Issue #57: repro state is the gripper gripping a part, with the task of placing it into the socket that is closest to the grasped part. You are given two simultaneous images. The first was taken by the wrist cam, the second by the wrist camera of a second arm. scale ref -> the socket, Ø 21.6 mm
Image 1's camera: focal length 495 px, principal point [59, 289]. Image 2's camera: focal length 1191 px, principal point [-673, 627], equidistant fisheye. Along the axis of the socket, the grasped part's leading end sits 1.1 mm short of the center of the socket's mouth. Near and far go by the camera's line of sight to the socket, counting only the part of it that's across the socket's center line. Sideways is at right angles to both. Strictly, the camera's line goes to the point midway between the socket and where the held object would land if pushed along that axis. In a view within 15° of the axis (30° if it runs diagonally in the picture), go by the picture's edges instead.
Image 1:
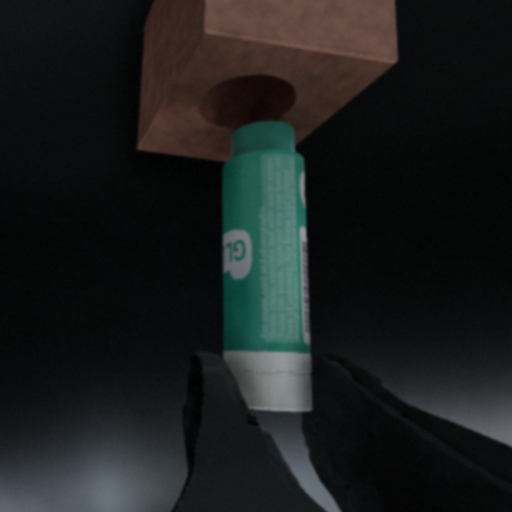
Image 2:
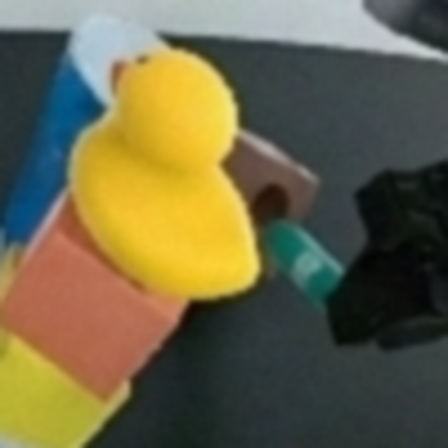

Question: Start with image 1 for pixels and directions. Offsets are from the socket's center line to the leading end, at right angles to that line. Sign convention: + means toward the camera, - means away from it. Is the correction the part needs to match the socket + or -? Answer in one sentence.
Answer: The correction is +.
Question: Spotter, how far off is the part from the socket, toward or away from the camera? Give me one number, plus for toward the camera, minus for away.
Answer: -13.3 mm
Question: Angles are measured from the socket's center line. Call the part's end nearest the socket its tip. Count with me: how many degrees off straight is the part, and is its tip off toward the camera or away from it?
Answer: 4 degrees, toward the camera.
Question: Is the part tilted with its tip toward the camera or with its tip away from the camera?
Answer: It's tilted 4° with its tip toward the camera.
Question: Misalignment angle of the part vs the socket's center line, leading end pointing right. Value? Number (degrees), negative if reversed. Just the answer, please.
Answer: -1
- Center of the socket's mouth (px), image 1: [245, 103]
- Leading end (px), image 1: [261, 135]
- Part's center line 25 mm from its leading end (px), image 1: [263, 229]
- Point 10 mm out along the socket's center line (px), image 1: [245, 142]
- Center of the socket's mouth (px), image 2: [270, 206]
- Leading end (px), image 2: [276, 234]
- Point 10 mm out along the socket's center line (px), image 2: [283, 217]
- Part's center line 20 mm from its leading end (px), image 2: [301, 259]
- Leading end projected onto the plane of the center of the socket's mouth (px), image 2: [275, 233]
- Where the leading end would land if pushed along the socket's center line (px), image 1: [261, 131]
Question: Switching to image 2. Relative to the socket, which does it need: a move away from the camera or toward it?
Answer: toward
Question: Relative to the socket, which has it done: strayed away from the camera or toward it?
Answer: away
